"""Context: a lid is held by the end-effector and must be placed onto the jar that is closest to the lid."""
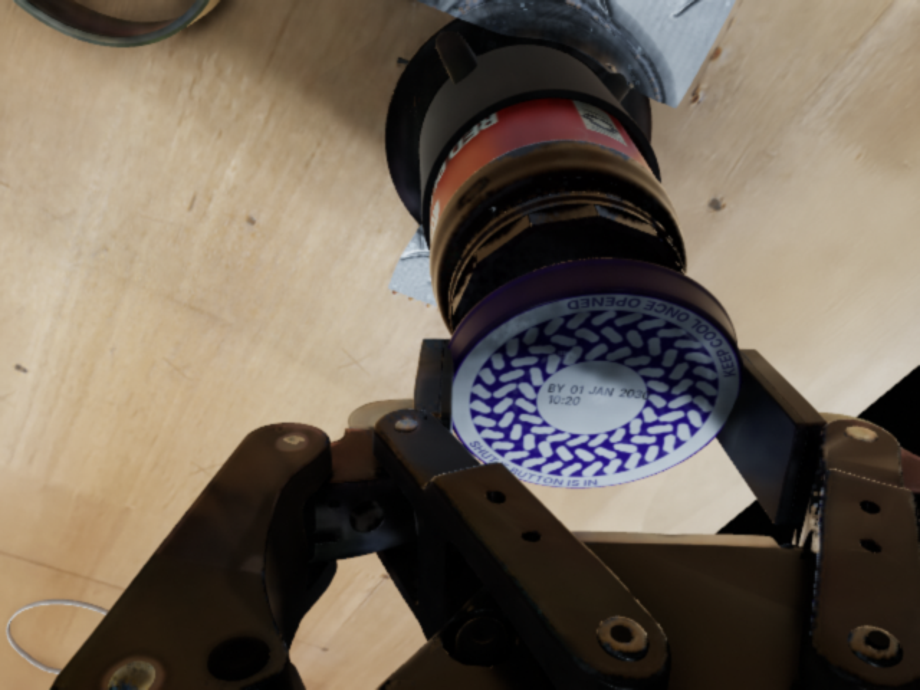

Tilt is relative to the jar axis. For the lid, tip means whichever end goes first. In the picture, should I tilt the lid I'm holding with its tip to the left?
Yes

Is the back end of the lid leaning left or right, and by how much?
Left, 5°

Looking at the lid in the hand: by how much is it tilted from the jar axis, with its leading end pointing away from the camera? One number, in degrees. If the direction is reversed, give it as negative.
-8

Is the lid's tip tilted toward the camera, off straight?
Yes.

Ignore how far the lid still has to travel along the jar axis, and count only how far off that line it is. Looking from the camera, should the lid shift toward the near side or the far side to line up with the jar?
Near side

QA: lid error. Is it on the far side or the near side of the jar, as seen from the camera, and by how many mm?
Far side, 1 mm

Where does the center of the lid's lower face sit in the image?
(587, 372)

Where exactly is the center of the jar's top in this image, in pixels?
(572, 325)

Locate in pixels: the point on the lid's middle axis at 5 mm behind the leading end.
(589, 388)

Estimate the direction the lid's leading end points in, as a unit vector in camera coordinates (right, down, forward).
[0.01, -0.69, 0.72]

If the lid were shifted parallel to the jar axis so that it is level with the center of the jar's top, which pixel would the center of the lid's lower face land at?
(574, 328)

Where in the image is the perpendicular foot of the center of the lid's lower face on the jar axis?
(584, 369)

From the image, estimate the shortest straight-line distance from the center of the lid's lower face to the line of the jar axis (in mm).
1
